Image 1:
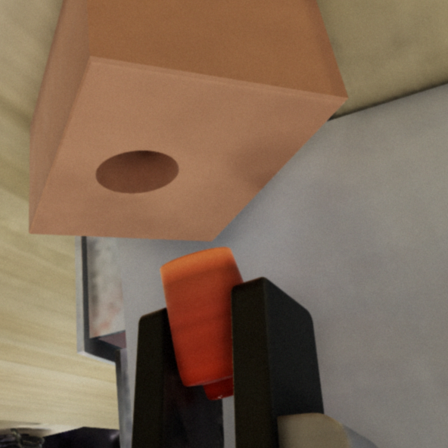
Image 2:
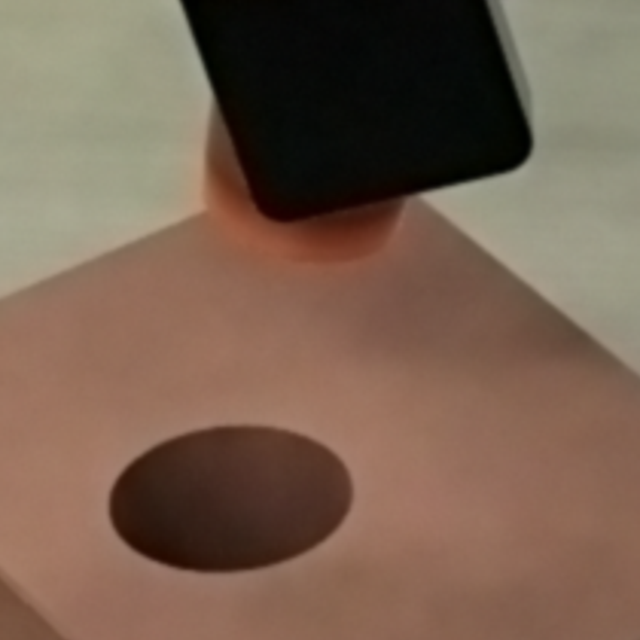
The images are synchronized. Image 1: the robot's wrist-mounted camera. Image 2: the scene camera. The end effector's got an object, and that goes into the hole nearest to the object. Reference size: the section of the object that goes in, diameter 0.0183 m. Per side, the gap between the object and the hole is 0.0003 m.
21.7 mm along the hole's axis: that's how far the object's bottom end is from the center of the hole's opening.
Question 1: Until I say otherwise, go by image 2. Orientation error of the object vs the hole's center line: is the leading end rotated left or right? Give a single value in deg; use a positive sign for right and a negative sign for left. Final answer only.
-15
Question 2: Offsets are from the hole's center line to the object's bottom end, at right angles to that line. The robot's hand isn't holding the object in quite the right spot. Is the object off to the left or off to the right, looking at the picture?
It's off to the right.
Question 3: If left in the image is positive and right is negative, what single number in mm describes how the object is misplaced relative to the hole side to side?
-7 mm
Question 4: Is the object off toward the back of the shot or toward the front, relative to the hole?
Toward the back
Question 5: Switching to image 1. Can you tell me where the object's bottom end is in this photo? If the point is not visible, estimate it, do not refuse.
[195, 258]
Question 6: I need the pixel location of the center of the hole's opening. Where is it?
[137, 173]
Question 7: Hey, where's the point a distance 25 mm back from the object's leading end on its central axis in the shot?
[229, 377]
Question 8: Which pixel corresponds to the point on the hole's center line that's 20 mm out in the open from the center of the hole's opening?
[145, 254]
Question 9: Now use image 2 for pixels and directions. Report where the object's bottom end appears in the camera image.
[299, 205]
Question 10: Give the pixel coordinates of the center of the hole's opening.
[230, 498]
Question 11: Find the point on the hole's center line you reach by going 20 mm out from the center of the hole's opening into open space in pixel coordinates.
[210, 287]
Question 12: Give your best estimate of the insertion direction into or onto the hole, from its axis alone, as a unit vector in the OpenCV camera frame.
[0.09, 0.80, 0.59]
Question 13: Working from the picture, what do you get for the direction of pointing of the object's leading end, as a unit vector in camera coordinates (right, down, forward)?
[-0.17, 0.79, 0.59]
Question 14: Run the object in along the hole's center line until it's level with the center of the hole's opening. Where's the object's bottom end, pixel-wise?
[320, 433]
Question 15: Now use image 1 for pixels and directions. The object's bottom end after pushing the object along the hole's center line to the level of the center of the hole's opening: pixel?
[182, 170]
